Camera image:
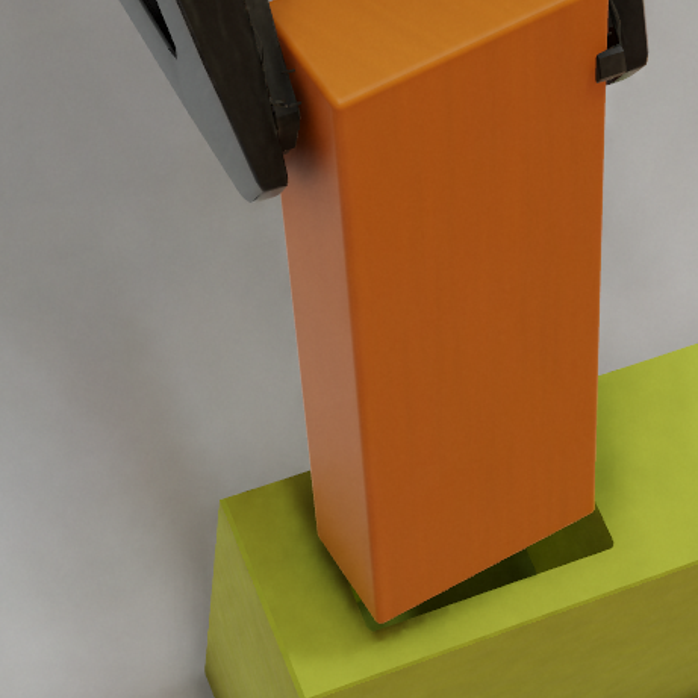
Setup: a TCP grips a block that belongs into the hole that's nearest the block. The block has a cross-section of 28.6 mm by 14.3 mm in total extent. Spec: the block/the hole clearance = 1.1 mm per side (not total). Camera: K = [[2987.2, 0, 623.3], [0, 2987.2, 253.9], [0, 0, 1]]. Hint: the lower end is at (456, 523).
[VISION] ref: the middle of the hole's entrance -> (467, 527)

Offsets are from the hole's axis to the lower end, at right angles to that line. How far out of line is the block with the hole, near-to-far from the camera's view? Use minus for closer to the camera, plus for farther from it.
-2.2 mm

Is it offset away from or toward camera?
Toward

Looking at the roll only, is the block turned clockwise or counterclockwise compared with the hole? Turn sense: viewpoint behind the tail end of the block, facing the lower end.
counterclockwise

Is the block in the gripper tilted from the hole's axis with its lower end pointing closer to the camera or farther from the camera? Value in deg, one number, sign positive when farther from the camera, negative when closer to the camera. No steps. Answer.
-7

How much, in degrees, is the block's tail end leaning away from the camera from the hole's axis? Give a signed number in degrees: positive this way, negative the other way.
7

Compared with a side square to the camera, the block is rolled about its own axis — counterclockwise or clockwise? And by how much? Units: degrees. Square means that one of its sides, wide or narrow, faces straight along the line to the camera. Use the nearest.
counterclockwise, 29°

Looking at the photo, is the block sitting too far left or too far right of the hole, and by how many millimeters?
Too far left, 1.2 mm

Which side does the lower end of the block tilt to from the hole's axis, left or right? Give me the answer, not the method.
right
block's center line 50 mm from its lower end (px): (445, 255)
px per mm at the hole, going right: 8.7
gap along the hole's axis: 5.0 mm
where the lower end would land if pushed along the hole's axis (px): (452, 541)
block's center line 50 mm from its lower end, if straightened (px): (509, 317)
